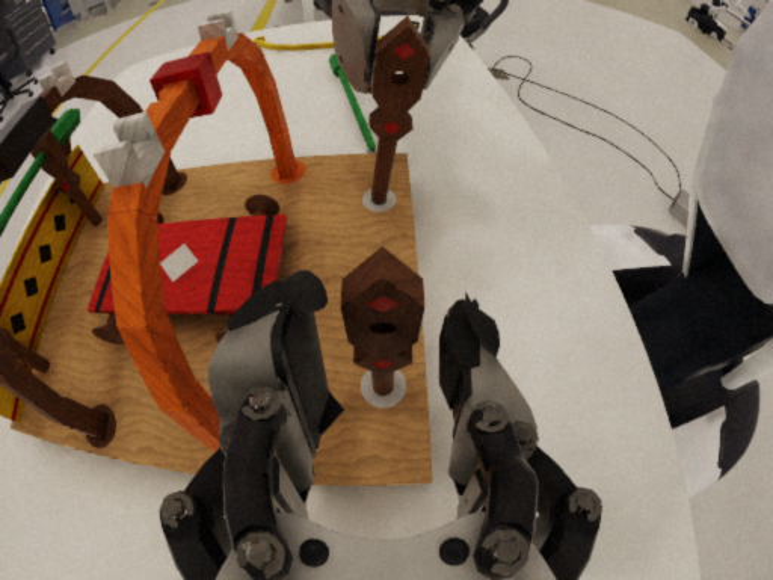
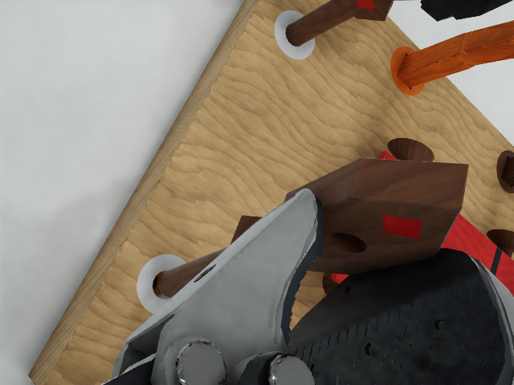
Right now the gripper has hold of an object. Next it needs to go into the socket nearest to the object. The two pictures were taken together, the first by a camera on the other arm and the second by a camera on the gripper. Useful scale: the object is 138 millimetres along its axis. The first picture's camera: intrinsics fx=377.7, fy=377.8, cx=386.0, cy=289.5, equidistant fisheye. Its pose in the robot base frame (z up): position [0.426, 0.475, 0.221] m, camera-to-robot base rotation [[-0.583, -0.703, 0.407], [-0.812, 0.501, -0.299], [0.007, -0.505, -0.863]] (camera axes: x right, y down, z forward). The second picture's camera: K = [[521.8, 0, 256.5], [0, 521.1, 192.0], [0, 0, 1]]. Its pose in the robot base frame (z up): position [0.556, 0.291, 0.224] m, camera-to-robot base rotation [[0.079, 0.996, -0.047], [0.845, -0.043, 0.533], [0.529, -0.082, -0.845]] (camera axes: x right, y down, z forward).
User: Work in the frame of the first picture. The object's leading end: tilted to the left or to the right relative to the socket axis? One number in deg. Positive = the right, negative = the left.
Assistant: -6
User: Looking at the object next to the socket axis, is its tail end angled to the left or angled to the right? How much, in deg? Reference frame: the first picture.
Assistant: Right, 6°
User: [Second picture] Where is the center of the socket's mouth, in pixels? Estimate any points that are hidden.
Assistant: [166, 284]
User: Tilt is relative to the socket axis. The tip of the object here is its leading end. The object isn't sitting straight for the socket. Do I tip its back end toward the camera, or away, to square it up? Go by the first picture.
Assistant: Away
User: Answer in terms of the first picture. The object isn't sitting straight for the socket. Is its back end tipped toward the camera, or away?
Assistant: Toward
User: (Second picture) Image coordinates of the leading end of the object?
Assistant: [169, 285]
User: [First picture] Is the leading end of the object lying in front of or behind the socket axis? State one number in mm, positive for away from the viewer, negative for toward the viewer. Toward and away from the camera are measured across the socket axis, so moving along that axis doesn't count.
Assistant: -0.2
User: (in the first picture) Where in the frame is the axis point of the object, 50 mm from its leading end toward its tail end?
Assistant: [386, 150]
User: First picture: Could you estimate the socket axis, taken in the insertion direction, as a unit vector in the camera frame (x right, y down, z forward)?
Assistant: [-0.01, 0.50, 0.86]
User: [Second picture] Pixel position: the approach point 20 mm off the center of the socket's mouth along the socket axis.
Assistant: [187, 288]
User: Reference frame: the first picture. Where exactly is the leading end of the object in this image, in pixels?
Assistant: [378, 197]
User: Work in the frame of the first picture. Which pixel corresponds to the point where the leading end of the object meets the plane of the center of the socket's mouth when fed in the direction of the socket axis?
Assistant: [378, 199]
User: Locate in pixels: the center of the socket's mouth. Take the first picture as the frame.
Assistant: [379, 199]
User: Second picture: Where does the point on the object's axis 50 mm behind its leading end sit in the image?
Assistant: [229, 264]
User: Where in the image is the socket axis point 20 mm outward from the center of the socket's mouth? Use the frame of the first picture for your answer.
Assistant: [378, 178]
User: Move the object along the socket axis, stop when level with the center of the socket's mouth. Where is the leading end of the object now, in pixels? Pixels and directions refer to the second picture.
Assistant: [167, 284]
